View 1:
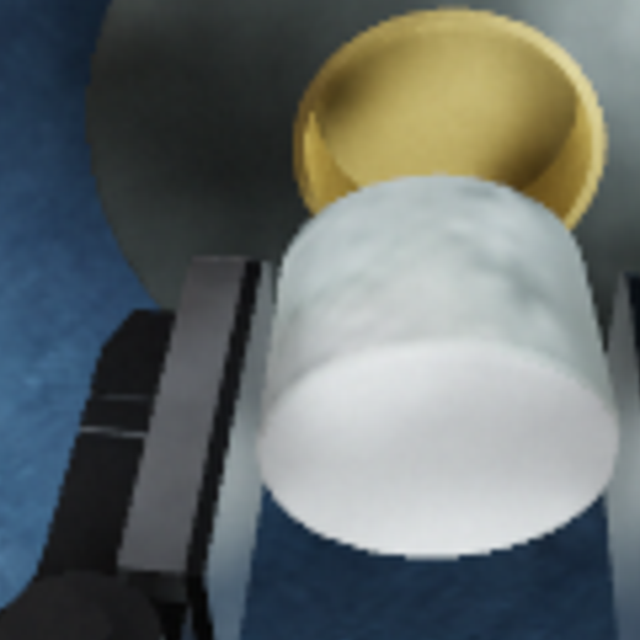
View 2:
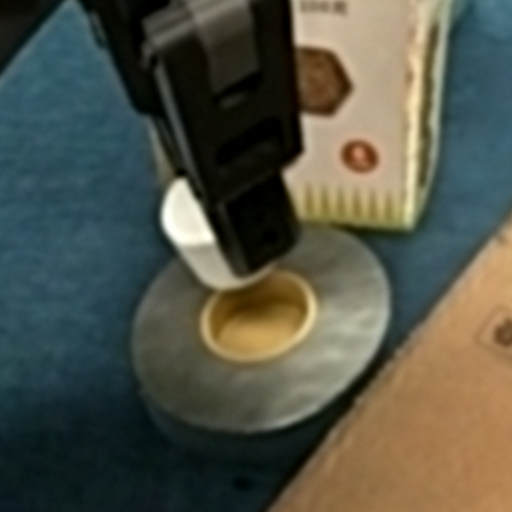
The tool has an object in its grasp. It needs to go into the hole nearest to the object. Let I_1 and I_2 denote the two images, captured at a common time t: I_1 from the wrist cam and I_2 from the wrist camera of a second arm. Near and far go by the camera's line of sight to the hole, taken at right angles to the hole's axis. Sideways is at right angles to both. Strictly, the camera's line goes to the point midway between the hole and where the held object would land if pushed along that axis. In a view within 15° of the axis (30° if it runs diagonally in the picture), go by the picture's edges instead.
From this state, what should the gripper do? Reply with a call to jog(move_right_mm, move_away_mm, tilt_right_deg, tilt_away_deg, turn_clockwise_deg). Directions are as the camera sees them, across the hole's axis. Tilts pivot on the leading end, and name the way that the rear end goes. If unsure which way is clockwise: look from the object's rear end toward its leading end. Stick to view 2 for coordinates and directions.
jog(0.7, -2.4, 12, 5, 0)

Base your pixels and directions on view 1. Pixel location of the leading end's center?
(432, 281)

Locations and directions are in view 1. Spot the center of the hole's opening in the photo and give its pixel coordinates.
(449, 152)

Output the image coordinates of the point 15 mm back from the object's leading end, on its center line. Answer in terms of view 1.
(437, 395)

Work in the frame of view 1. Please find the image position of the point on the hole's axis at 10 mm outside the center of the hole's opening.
(451, 195)

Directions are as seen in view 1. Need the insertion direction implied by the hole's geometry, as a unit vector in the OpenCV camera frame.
[0.01, -0.37, 0.93]

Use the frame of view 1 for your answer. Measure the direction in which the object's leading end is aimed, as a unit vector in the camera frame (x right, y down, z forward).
[-0.01, -0.57, 0.82]

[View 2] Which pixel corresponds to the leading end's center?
(241, 245)

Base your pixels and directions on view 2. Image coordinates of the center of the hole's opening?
(257, 313)

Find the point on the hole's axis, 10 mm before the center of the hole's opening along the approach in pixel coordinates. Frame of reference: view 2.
(253, 291)

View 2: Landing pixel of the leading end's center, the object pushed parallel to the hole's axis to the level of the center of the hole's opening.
(254, 308)

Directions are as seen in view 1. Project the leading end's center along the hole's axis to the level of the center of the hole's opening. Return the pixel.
(428, 152)
